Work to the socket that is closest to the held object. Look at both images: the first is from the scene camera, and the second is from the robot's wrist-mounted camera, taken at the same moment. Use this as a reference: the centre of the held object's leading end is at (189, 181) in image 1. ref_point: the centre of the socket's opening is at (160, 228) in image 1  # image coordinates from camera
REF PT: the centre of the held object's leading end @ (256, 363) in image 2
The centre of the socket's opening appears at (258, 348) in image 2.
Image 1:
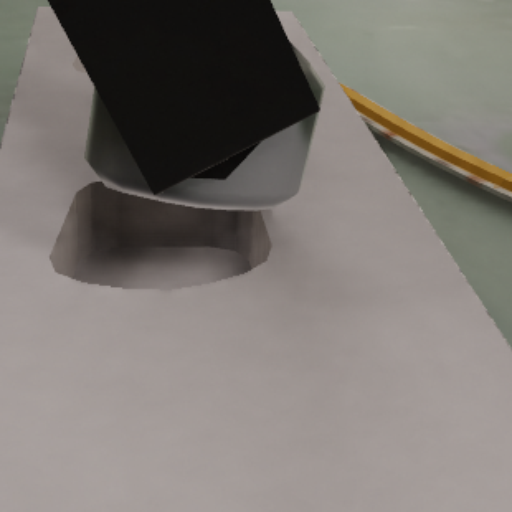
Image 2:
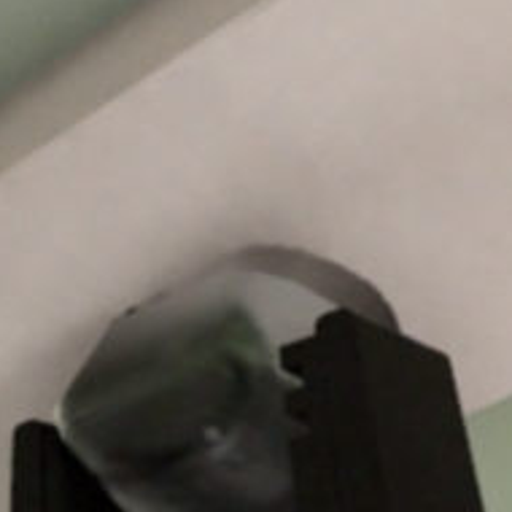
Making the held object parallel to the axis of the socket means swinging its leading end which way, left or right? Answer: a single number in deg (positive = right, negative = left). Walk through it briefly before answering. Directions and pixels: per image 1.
Leading end at (189, 181)
10 mm back along its center line: (206, 84)
If it were straight, that would be at (192, 86)
The difference has a component of 14.2 px right
At about 10.07 px/mm, that's 14.2 / 10.07 = 1.4 mm
Its rear end leans asin(1.4 / 10) = 8° that way, so its leading end points left
=> 8
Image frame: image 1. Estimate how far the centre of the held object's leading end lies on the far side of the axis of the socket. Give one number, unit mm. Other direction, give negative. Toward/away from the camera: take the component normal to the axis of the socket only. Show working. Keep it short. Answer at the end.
Image 1: leading end at (189, 181), socket at (160, 228)
Image 2: leading end at (256, 363), socket at (258, 348)
Let g be the gap along the axis, d the offset away from image 1's camera, and s the offset to the right in image 1
s ≈ 2.9 mm
In image 1 it looks 4.9 mm out along the axis: 0.91 g + 0.42 d - 0.01 s = 4.9
In image 2 it looks -0.1 mm across the axis (right is positive): -0.8 d - 0.6 s = -0.1
Solving: g = 6.4 mm, d = -2.0 mm
=> -2.0
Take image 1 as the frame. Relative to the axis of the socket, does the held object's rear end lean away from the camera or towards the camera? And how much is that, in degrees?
away, 11°
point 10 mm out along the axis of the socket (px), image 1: (162, 140)
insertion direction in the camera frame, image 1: [-0.04, 0.87, 0.49]
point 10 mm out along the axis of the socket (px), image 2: (253, 416)
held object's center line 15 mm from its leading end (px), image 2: (208, 467)
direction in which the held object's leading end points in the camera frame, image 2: [0.31, -0.54, 0.78]
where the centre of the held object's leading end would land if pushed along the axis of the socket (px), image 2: (260, 321)
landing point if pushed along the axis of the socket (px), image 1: (187, 237)
